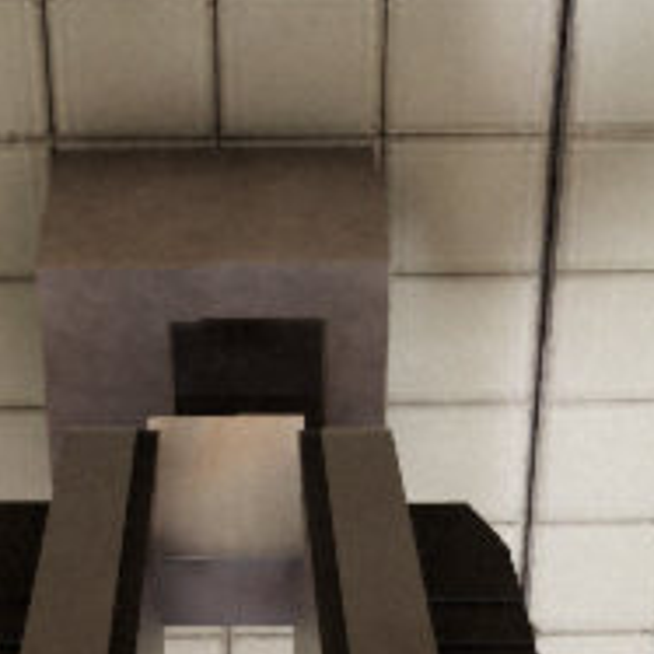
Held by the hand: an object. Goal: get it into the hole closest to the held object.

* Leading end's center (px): (228, 453)
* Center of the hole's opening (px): (247, 383)
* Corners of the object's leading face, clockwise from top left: (147, 415), (304, 413), (304, 488), (157, 490)
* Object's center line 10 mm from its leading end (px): (227, 585)
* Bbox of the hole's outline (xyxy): [166, 318, 327, 446]
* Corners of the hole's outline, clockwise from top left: (166, 320), (327, 318), (326, 444), (171, 446)
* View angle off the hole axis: 38°
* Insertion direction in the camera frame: [0.00, -0.41, 0.91]
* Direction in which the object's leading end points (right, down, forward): [0.01, -0.71, 0.70]
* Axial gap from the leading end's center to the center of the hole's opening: 7.7 mm
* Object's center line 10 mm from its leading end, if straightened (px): (228, 551)
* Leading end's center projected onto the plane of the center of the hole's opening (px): (228, 387)
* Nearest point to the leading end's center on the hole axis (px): (249, 449)

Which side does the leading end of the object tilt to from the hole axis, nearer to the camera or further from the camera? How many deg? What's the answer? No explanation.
21° nearer

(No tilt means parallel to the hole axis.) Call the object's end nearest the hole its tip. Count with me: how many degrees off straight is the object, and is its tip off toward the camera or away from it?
21 degrees, toward the camera.
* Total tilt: 21°
